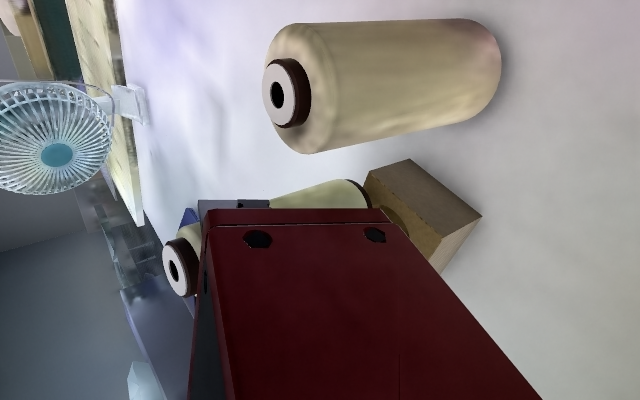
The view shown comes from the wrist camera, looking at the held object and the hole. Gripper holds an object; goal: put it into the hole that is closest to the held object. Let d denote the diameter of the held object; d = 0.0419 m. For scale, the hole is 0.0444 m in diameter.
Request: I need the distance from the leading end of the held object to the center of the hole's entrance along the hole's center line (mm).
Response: 15 mm
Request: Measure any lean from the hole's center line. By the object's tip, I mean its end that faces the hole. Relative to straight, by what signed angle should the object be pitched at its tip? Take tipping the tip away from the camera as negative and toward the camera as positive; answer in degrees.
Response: +7°
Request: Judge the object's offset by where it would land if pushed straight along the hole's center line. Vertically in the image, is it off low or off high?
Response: High
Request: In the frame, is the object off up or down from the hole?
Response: up
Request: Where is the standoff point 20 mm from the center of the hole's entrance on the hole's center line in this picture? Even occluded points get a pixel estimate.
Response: (363, 245)
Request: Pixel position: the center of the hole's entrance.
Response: (384, 235)
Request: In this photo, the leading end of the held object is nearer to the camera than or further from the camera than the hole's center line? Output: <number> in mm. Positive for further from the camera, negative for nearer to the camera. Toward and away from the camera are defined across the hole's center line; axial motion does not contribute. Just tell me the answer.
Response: 3
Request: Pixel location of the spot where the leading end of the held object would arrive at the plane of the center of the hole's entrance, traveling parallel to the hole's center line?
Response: (365, 201)
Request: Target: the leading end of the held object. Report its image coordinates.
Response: (349, 207)
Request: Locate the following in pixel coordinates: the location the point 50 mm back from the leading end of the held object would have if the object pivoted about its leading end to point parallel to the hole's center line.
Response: (288, 230)
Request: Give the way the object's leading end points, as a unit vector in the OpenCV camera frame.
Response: [0.72, -0.22, 0.66]
